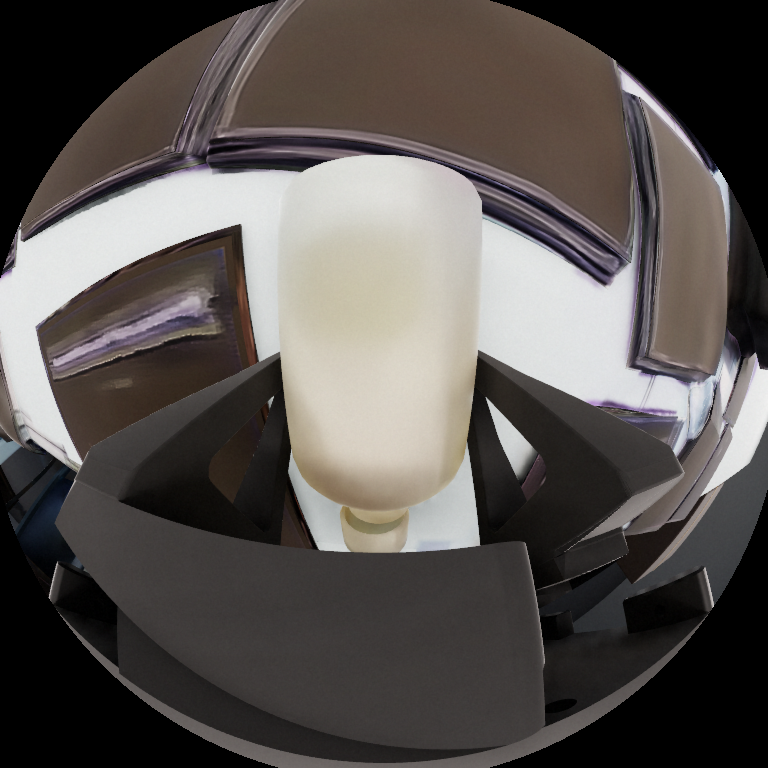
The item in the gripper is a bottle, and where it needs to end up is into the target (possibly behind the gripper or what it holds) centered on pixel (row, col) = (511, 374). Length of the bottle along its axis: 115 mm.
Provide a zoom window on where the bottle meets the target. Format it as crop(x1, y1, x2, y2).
crop(220, 230, 580, 590)
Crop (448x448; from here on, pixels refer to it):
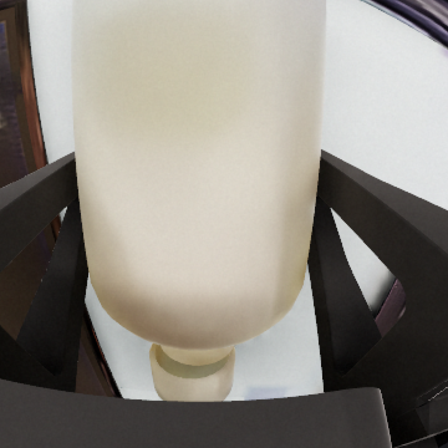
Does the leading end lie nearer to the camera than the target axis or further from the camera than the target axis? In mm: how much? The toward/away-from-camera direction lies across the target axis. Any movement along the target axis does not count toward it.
0.1 mm further
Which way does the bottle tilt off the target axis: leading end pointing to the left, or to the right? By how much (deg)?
1° left
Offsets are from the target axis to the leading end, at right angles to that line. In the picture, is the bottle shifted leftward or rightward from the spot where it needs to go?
It's shifted rightward.
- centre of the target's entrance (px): x=192, y=349
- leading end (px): x=197, y=337
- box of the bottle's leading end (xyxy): [159, 314, 234, 365]
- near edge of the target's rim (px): x=192, y=379
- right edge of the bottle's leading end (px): x=234, y=336
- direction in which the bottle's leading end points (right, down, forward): [-0.01, 0.94, 0.34]
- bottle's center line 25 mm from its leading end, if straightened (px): x=196, y=279
